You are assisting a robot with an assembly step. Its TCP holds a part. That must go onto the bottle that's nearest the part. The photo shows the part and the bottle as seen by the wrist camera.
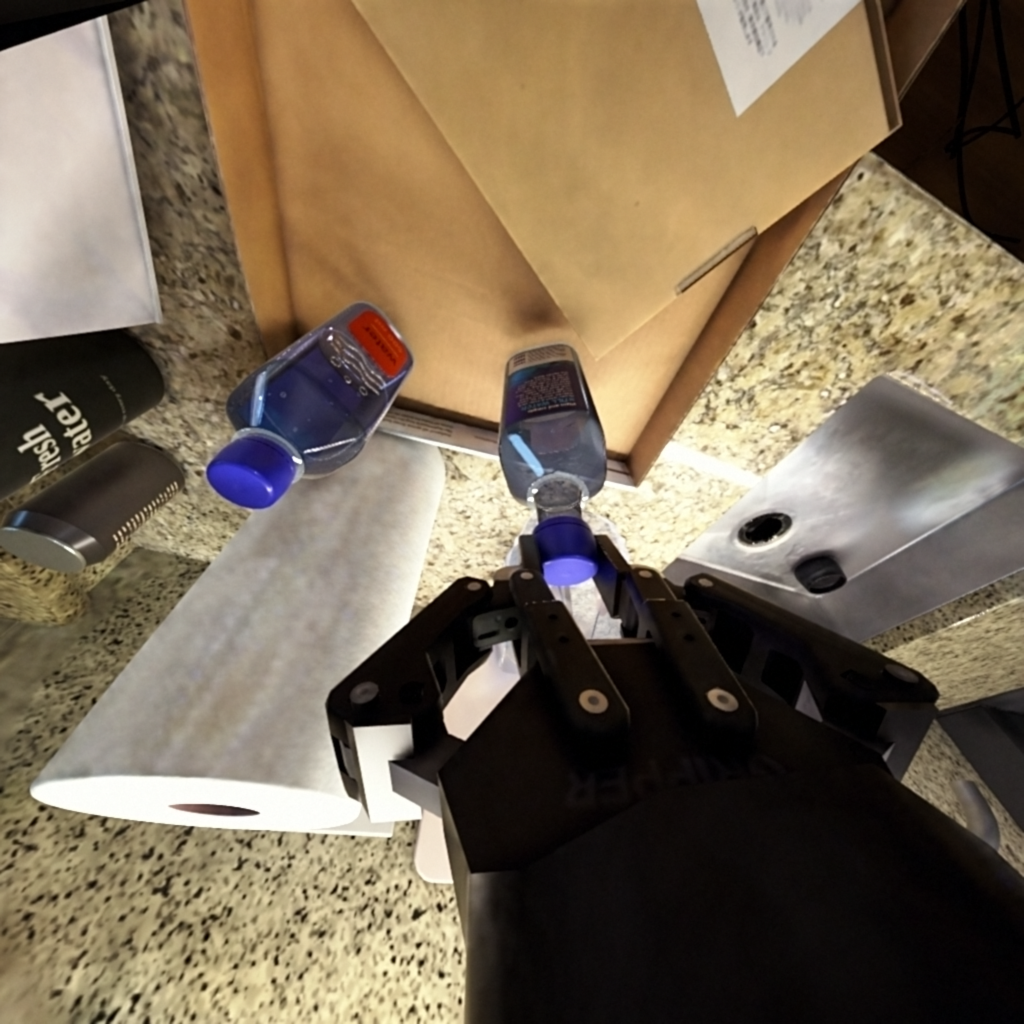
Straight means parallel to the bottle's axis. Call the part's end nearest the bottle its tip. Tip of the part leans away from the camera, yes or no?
No
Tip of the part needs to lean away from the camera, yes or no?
Yes
